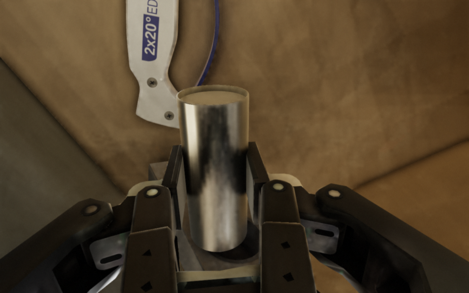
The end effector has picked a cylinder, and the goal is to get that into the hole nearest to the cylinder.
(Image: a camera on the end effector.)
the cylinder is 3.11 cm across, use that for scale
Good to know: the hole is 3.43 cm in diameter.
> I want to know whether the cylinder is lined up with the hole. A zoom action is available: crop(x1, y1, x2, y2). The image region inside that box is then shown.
crop(160, 30, 400, 270)
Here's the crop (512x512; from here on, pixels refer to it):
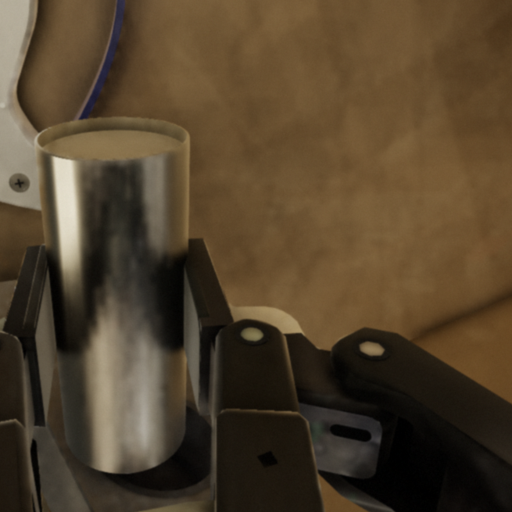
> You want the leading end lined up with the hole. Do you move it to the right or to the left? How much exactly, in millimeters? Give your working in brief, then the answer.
Leading end at [125, 427], hole at [157, 439]
Gap along the axis ≈ 7.5 mm
Pushed straight in, it lands at [122, 448]
Its miss has a component of 32.7 px to the left
Scale that way ≈ 3.7 px/mm
Offset = 32.7 / 3.7 = 8.8 mm
Answer: right, 8.8 mm
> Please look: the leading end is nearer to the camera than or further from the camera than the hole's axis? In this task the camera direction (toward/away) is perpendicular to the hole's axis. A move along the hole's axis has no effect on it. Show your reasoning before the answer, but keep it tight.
Leading end at [125, 427], hole at [157, 439]
Gap along the axis ≈ 7.5 mm
Pushed straight in, it lands at [122, 448]
Its miss has a component of 15.4 px nearer to the camera
Scale that way ≈ 2.75 px/mm
Offset = 15.4 / 2.75 = 5.6 mm
Answer: nearer
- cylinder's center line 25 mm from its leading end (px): [122, 348]
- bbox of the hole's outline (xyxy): [94, 396, 218, 490]
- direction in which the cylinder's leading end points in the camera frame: [0.01, 0.89, 0.45]
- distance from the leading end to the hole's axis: 10.5 mm
